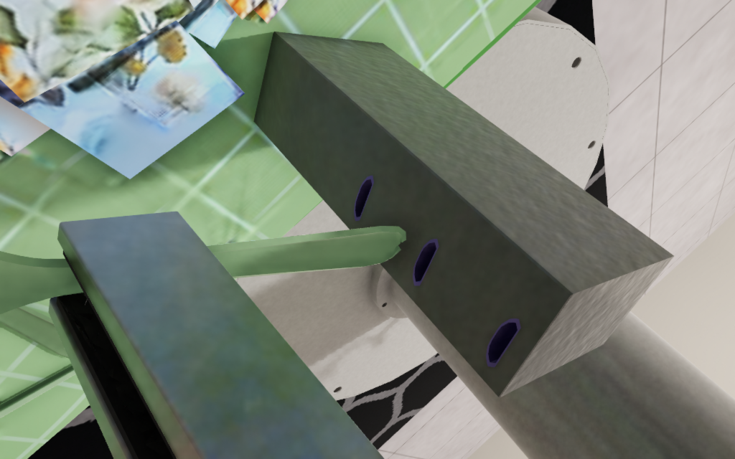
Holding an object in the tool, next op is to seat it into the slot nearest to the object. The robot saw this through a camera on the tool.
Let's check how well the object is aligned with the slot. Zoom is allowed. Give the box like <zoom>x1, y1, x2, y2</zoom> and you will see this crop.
<zoom>250, 140, 480, 370</zoom>
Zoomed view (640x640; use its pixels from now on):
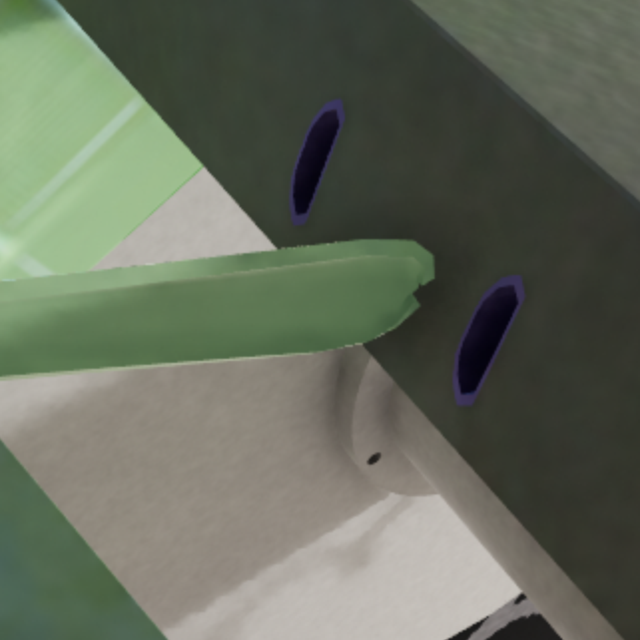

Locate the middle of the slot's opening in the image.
[483, 337]

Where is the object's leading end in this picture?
[420, 285]

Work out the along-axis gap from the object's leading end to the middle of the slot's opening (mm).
9 mm

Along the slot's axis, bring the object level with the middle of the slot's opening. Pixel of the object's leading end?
[478, 273]

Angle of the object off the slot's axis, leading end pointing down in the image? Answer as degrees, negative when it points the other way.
+4

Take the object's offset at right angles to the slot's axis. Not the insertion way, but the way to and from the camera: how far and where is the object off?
2 mm too close to the camera

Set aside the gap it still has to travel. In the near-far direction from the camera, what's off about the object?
It's too near the camera.

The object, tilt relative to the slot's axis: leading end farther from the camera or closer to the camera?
farther

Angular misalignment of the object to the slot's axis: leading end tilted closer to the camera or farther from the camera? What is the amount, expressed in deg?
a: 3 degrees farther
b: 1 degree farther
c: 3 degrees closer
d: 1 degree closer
a
